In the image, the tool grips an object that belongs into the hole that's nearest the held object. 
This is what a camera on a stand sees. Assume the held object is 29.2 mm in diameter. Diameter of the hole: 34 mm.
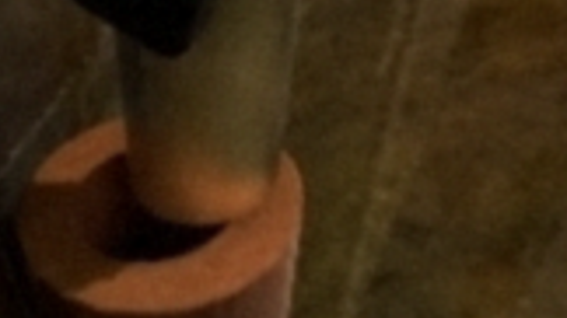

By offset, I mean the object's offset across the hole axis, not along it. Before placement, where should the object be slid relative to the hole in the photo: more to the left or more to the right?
It should be slid more to the left.

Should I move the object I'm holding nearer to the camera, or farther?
I should move it nearer.
